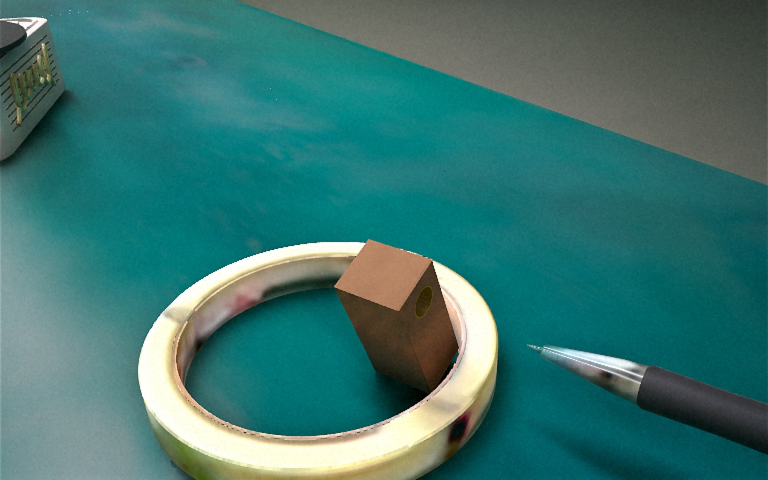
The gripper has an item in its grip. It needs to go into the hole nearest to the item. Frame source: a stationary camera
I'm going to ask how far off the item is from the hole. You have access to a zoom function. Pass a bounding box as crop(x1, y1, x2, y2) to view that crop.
crop(360, 190, 650, 480)
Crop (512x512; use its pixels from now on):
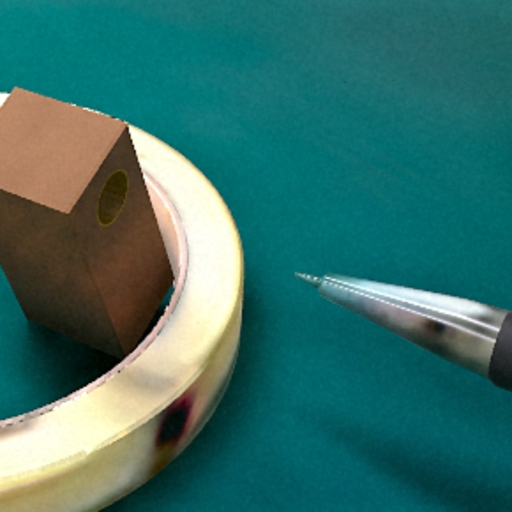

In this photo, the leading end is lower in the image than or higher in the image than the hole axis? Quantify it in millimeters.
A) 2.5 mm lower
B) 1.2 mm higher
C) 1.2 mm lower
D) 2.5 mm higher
C

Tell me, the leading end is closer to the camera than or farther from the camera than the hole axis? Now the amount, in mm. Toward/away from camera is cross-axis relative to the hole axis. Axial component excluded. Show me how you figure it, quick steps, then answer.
Leading end at (296, 274), hole at (112, 197)
Gap along the axis ≈ 24.3 mm
Pushed straight in, it lands at (135, 215)
Its miss has a component of 26.9 px farther from the camera
Scale that way ≈ 3.1 px/mm
Offset = 26.9 / 3.1 = 8.7 mm
So: 8.7 mm farther

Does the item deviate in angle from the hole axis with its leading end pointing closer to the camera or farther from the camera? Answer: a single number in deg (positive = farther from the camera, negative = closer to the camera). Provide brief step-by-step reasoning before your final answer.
If it were straight, the item would be seen about 73° from end-on
It's seen about 73° from end-on
Its rear end leans 73 - 73 = 0°
So: 0

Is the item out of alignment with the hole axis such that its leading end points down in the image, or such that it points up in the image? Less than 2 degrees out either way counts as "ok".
ok

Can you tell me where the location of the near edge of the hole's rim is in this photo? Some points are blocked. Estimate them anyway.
(101, 193)

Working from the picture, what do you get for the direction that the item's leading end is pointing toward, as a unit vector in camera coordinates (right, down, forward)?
[-0.82, -0.25, 0.51]
